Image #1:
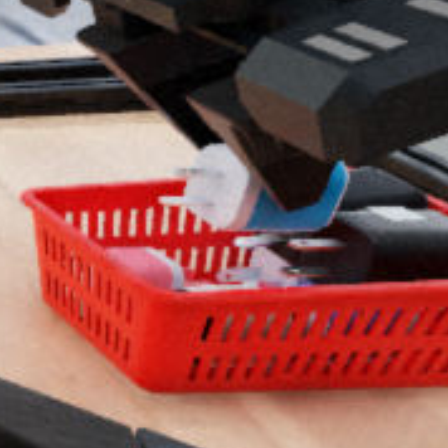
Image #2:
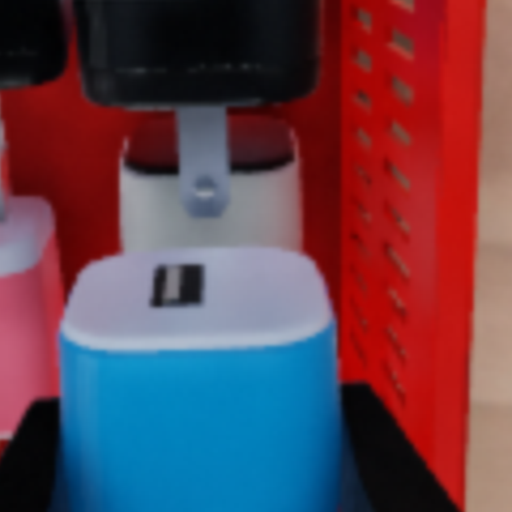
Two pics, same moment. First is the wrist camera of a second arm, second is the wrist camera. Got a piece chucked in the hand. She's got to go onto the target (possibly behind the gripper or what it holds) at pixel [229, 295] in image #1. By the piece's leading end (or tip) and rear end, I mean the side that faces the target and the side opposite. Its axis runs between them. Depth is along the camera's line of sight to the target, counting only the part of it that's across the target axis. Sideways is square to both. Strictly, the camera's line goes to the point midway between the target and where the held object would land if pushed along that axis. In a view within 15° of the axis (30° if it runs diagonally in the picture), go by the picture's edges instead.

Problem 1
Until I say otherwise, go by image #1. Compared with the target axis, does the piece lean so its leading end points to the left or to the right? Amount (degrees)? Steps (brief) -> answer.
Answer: Leading end at (249, 222)
10 mm back along its center line: (257, 200)
If it were straight, that would be at (255, 200)
The difference has a component of 1.9 px to the right
At about 3.51 px/mm, that's 1.9 / 3.51 = 0.5 mm
Its rear end leans asin(0.5 / 10) = 3° that way, so its leading end points to the left
=> Left, 3°
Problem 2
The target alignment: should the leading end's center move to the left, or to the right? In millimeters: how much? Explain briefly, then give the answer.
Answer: Leading end at (249, 222), target at (229, 295)
Gap along the axis ≈ 33.4 mm
Pushed straight on, it lands at (229, 294)
Its miss has a component of 0.3 px to the right
Scale that way ≈ 3.34 px/mm
Offset = 0.3 / 3.34 = 0.1 mm
=> Left, 0.1 mm
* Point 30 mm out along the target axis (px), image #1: (247, 230)
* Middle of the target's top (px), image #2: (211, 266)
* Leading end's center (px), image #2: (203, 366)
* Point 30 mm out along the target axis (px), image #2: (206, 356)
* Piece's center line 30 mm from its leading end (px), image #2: (202, 490)
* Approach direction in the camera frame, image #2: [0.04, -0.35, 0.94]
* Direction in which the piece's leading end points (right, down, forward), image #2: [0.02, -0.30, 0.95]
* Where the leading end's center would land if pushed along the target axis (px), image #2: (209, 264)
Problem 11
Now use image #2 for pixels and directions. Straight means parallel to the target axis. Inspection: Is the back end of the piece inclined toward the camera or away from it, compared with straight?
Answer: The back end is inclined 3° toward the camera.
